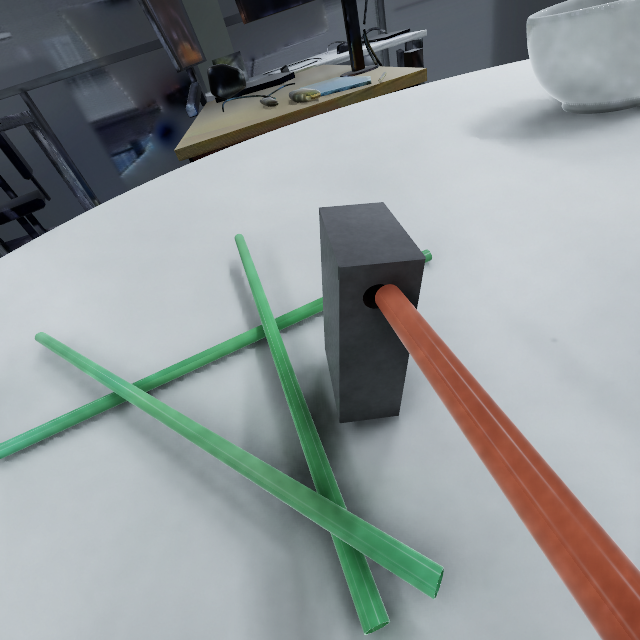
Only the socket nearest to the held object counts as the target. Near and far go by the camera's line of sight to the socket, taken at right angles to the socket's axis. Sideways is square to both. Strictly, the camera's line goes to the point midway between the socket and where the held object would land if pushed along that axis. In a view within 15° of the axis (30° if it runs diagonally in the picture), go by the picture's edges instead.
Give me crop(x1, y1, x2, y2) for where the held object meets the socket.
crop(320, 240, 440, 360)
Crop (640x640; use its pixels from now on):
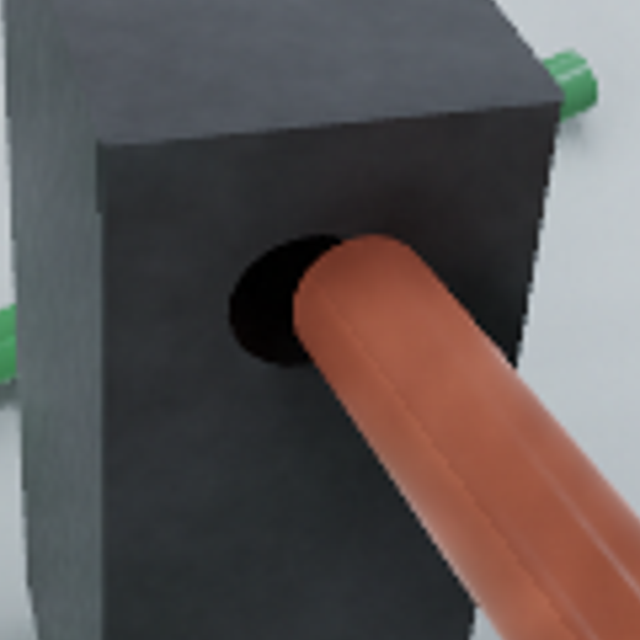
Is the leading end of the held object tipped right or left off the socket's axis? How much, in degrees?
6 degrees left
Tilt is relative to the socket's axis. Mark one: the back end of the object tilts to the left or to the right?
right
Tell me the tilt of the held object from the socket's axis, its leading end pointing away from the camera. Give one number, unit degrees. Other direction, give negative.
+5
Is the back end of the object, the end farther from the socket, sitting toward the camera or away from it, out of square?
Toward the camera
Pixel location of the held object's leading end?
[360, 301]
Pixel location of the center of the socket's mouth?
[306, 302]
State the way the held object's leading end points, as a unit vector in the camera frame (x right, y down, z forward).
[-0.18, -0.51, 0.84]
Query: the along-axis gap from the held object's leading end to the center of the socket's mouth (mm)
1
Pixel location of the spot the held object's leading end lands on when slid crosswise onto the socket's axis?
[309, 310]
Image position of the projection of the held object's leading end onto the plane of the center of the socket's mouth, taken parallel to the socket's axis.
[356, 293]
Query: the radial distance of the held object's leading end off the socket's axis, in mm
3
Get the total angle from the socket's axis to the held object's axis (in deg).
8
